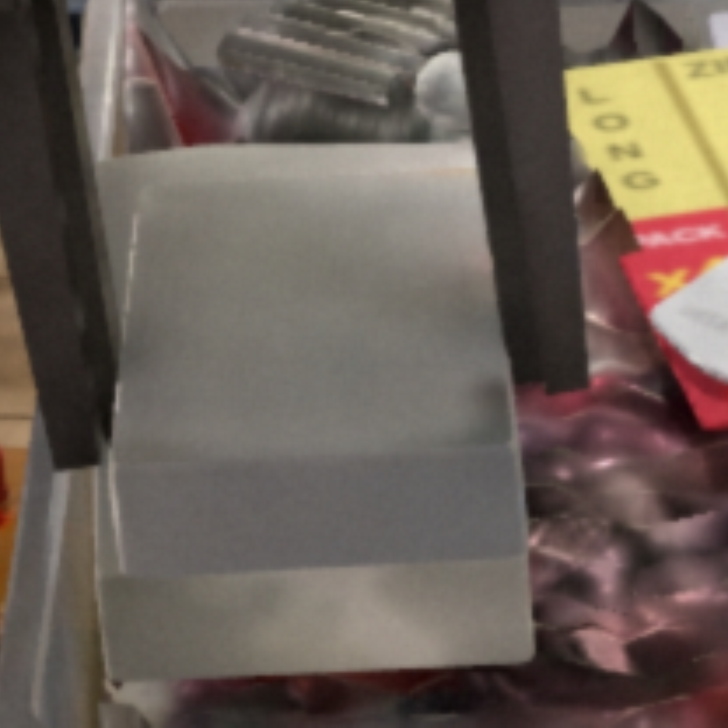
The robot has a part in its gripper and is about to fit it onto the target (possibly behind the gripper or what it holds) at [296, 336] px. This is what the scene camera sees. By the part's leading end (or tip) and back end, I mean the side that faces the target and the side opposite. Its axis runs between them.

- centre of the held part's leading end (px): (323,407)
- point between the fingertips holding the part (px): (320,399)
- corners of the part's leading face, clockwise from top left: (146,280), (496,262), (531,558), (118,578)
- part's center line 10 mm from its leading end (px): (317,306)
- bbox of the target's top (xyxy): [83, 129, 536, 579]
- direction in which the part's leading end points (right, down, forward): [0.05, 0.96, 0.26]
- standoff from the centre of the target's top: 9.7 mm
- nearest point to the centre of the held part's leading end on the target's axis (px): (293,251)
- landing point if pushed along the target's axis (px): (326,496)
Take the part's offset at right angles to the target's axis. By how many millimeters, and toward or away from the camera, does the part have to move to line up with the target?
30.1 mm away from the camera.
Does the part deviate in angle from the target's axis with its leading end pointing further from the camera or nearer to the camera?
nearer
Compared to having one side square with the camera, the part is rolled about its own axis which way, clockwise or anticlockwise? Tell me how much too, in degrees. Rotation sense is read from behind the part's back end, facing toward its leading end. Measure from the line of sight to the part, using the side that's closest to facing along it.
1° clockwise
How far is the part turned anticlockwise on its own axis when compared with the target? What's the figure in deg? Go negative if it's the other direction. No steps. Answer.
-1
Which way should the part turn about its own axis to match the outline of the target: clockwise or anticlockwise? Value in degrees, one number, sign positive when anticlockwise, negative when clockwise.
1
